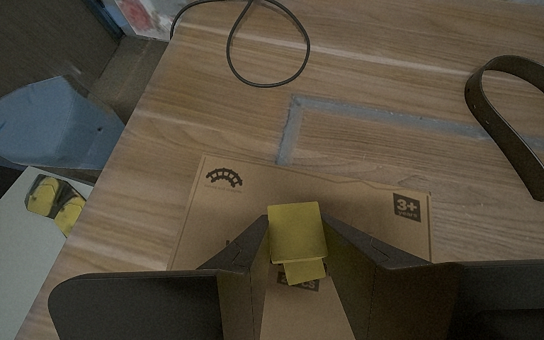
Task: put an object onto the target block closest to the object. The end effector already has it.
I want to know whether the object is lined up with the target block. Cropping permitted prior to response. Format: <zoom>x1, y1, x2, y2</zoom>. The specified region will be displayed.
<zoom>200, 160, 360, 320</zoom>
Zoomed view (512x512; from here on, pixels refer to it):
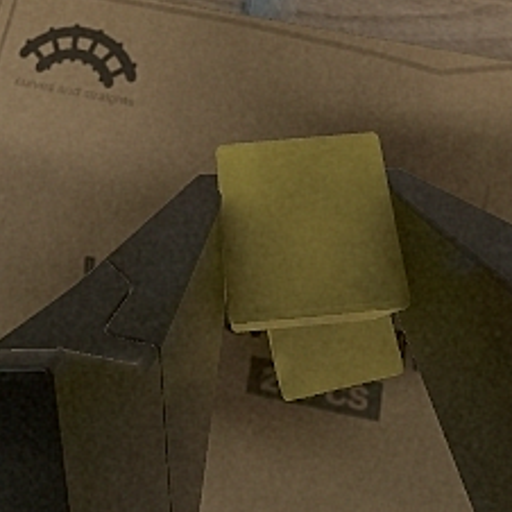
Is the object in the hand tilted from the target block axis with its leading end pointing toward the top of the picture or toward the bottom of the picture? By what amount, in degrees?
down, 10 degrees
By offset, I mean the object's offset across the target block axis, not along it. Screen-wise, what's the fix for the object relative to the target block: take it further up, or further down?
Take it further down on the screen.
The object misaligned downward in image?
No
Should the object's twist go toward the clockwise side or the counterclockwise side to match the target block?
counterclockwise
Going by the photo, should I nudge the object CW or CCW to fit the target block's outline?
Nudge it 7° CCW.
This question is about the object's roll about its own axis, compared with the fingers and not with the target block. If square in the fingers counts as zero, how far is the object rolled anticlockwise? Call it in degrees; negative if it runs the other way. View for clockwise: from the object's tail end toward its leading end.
3
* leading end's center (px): (295, 248)
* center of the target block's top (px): (329, 321)
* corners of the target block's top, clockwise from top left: (255, 270), (372, 243), (407, 374), (283, 404)
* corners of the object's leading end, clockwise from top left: (220, 185), (353, 173), (378, 319), (231, 332)
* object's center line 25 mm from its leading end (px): (308, 220)
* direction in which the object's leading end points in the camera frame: [0.02, 0.47, 0.88]
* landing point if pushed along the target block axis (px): (286, 246)
